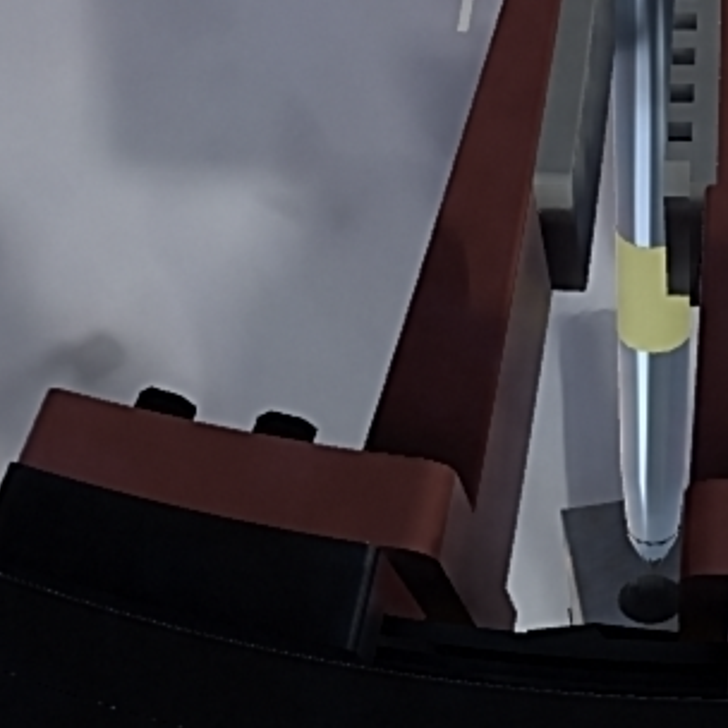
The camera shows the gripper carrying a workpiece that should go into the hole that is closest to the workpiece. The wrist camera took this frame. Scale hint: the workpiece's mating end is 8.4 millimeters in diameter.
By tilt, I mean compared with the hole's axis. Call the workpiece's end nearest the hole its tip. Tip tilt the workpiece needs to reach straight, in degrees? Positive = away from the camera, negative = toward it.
+3°
